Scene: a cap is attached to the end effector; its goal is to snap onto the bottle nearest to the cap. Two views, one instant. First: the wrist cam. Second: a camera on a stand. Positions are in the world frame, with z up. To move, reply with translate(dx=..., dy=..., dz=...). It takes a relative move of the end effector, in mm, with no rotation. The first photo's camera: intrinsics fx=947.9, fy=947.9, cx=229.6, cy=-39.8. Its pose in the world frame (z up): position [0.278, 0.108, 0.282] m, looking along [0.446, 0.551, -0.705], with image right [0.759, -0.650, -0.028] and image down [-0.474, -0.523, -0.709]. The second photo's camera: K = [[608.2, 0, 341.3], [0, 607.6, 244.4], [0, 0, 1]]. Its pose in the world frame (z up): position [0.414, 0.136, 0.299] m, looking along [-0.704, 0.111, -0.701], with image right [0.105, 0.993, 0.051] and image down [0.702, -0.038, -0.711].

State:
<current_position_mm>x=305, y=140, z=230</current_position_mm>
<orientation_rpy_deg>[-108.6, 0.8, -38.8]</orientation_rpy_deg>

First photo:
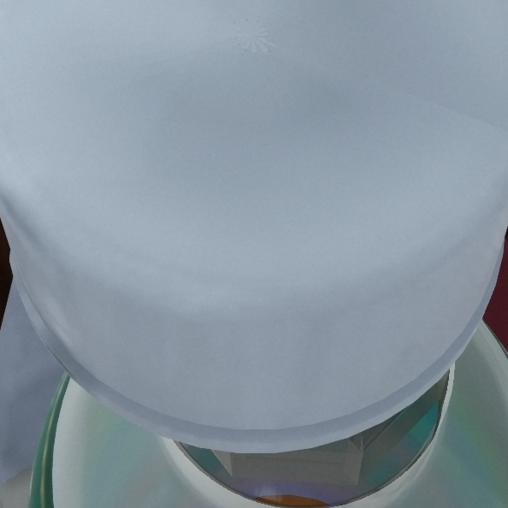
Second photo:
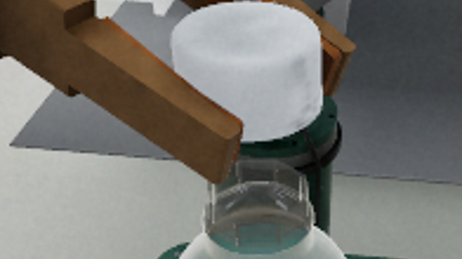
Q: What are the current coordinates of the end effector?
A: x=305, y=140, z=230

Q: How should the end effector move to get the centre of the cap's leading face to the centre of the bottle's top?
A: translate(dx=5, dy=0, dz=-20)
